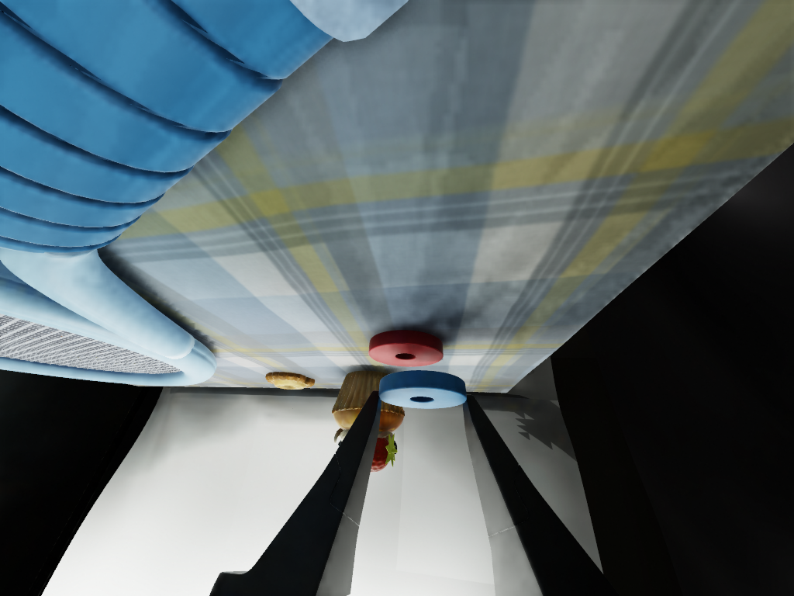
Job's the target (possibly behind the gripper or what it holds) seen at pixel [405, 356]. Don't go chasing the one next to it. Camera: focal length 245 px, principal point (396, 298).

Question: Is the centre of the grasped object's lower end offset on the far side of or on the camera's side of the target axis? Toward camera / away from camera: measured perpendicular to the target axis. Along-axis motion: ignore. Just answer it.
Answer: Camera's side
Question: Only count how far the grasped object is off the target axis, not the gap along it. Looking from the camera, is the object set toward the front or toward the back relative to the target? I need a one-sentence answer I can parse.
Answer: It is set toward the front.
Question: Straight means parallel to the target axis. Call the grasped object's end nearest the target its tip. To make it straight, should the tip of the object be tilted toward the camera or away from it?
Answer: The tip should be tilted 4° toward the camera.
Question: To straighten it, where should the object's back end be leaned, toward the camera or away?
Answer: It should be leaned away from the camera.
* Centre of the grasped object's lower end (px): (421, 383)
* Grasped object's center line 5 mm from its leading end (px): (421, 393)
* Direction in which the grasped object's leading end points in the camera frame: [0.05, -0.82, 0.57]
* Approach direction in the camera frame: [0.05, -0.86, 0.51]
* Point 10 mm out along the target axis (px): (405, 374)
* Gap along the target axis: 16.7 mm
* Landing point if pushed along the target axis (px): (421, 352)
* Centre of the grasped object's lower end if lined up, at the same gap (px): (404, 386)
